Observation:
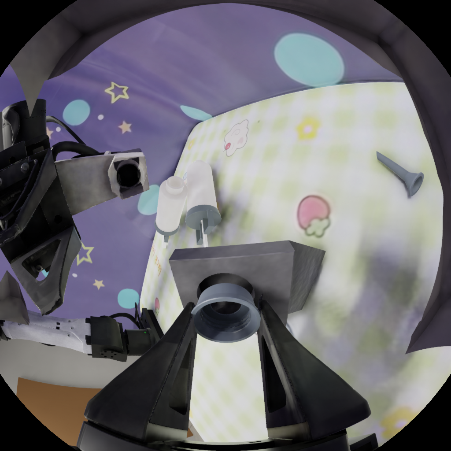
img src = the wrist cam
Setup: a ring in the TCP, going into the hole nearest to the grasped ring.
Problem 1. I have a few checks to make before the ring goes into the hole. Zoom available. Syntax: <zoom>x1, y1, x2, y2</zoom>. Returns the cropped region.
<zoom>200, 250, 300, 350</zoom>
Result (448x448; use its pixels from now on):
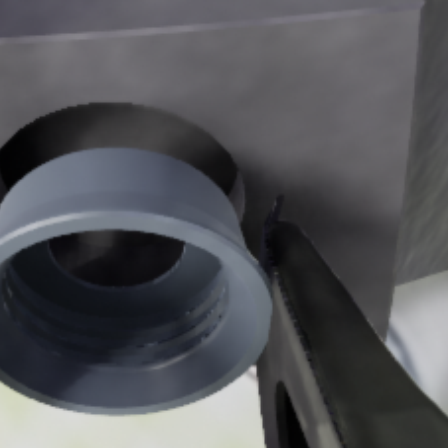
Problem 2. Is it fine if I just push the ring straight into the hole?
Yes. It's lined up and straight, so push it straight in.
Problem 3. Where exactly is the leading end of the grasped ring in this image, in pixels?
(116, 239)
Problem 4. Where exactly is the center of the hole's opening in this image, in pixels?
(114, 206)
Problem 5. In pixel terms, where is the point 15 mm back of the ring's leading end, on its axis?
(114, 327)
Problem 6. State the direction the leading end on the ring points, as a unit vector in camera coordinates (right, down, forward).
[0.02, -0.33, 0.94]
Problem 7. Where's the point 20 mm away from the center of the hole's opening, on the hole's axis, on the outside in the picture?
(107, 321)
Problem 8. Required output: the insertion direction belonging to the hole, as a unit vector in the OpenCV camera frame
[0.04, -0.35, 0.93]
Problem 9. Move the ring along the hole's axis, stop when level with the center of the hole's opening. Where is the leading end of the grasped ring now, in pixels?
(118, 206)
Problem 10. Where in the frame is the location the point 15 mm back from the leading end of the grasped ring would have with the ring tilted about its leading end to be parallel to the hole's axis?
(111, 329)
